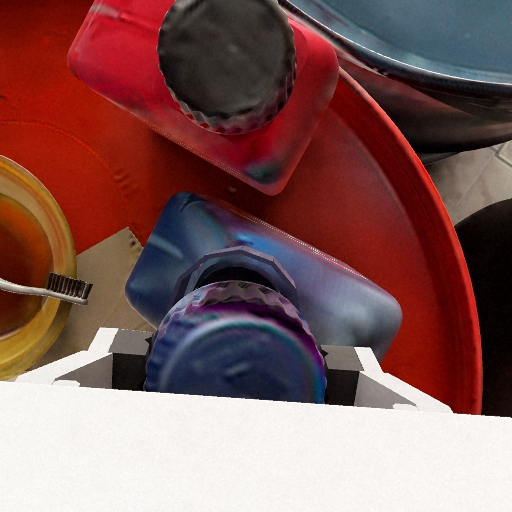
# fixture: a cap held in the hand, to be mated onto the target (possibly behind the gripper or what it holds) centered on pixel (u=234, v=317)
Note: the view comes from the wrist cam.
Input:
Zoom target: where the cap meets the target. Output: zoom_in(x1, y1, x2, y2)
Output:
zoom_in(100, 202, 410, 512)
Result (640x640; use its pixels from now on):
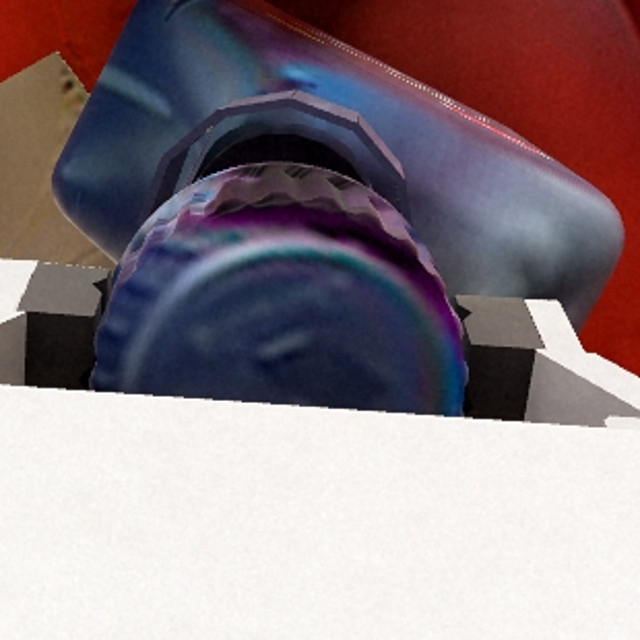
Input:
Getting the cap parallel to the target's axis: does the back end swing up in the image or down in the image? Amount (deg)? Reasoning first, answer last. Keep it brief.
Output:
Leading end at (276, 332)
20 mm back along its center line: (280, 371)
If it were straight, that would be at (265, 373)
The difference has a component of 2.3 px up in the image
At about 7.86 px/mm, that's 2.3 / 7.86 = 0.3 mm
Its back end leans asin(0.3 / 20) = 1° that way, so its leading end points down in the image
So: down, 1°
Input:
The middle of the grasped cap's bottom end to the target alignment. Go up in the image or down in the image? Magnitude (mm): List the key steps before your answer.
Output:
Leading end at (276, 332), target at (276, 237)
Gap along the axis ≈ 13.5 mm
Pushed straight on, it lands at (282, 310)
Its miss has a component of 72.8 px down in the image
Scale that way ≈ 6.48 px/mm
Offset = 72.8 / 6.48 = 11.2 mm
So: up, 11.2 mm
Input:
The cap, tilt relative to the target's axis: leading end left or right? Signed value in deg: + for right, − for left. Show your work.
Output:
Leading end at (276, 332)
20 mm back along its center line: (280, 371)
If it were straight, that would be at (265, 373)
The difference has a component of 14.7 px right
At about 8.0 px/mm, that's 14.7 / 8.0 = 1.8 mm
Its back end leans asin(1.8 / 20) = 5° that way, so its leading end points left
So: -5
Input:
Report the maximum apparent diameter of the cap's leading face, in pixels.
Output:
344 px
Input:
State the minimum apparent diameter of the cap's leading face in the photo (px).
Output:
336 px
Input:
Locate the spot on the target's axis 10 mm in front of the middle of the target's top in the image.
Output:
(271, 249)
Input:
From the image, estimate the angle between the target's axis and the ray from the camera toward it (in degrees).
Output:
11°
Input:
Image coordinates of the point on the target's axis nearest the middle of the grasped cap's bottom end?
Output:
(270, 254)
